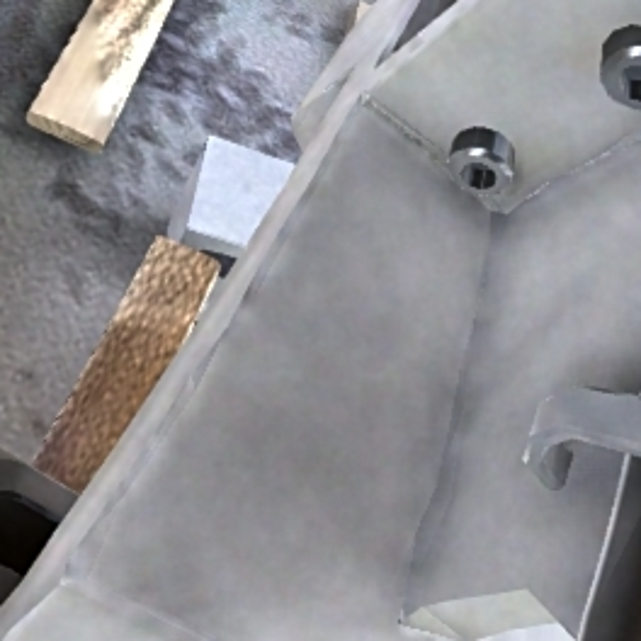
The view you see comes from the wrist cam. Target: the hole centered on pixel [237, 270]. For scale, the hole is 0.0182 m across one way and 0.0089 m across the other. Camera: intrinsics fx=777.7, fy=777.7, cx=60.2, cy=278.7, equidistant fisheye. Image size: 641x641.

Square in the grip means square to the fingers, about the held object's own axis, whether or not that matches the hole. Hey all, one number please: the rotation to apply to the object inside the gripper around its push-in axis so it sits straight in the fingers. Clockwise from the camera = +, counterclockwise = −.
22°
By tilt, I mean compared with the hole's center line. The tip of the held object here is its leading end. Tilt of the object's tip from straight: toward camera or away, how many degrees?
Toward, 6°
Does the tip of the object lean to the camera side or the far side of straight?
It leans to the camera side, by 6°.
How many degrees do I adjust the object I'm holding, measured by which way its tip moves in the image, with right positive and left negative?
-12°
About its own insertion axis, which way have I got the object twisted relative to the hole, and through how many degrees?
Counterclockwise, through 10 degrees.
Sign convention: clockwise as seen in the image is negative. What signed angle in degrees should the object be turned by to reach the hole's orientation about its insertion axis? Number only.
-10
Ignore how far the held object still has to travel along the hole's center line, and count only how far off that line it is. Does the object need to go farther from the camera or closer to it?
Farther from the camera, by 10.1 mm.
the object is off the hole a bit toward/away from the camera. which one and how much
toward, 10.1 mm
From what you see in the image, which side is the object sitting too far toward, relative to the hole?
The left
